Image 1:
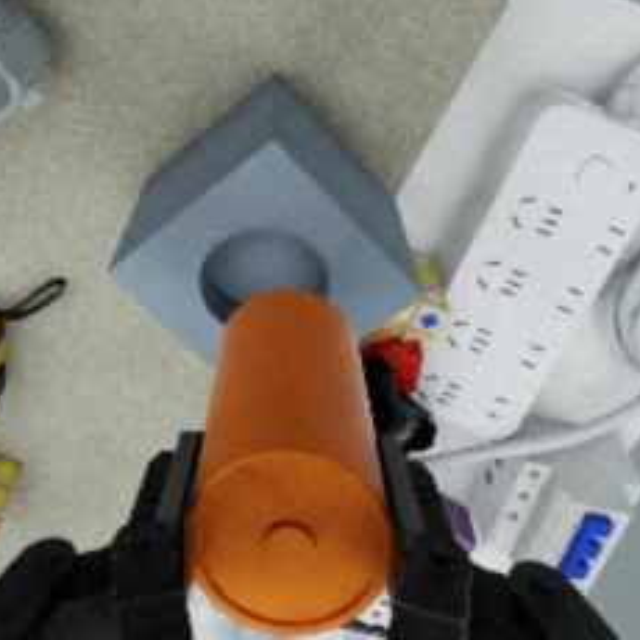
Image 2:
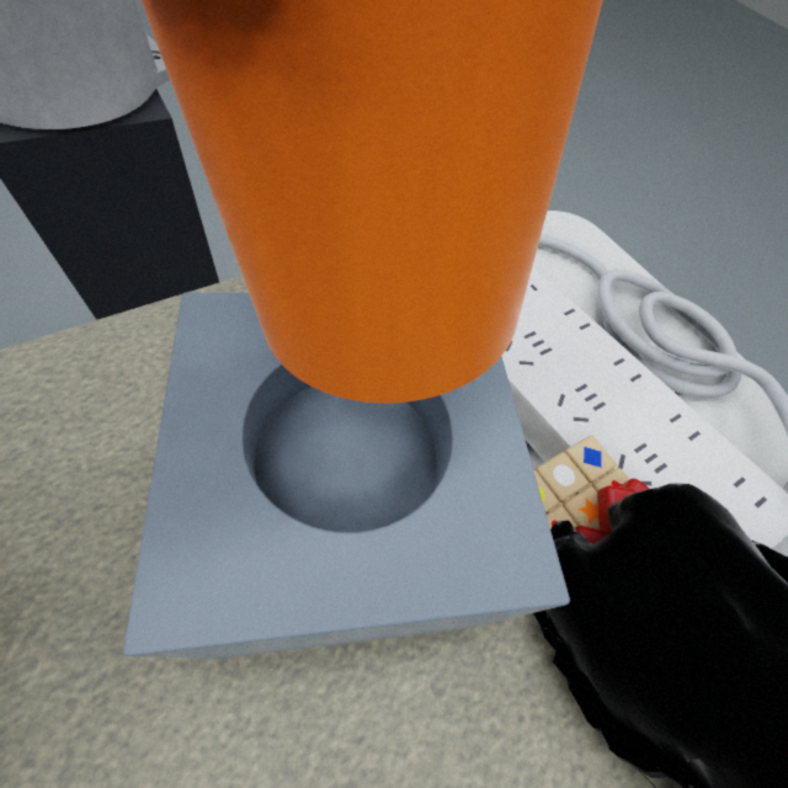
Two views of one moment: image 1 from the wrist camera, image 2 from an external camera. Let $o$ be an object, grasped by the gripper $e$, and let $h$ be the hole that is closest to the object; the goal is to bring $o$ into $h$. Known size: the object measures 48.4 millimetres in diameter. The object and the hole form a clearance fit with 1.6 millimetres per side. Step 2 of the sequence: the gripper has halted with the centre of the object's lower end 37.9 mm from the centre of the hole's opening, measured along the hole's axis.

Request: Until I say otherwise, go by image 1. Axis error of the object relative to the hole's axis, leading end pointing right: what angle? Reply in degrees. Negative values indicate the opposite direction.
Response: 0
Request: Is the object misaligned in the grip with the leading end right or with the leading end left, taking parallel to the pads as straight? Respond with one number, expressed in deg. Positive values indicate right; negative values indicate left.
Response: 0
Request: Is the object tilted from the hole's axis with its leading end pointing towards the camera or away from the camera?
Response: Away
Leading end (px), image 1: (288, 353)
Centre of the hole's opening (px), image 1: (264, 285)
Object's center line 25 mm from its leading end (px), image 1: (288, 397)
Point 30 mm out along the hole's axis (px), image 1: (261, 336)
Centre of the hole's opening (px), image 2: (350, 426)
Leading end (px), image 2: (389, 303)
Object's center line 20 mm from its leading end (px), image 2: (385, 206)
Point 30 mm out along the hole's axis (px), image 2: (356, 358)
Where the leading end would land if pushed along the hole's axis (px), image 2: (373, 400)
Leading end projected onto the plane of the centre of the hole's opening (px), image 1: (288, 285)
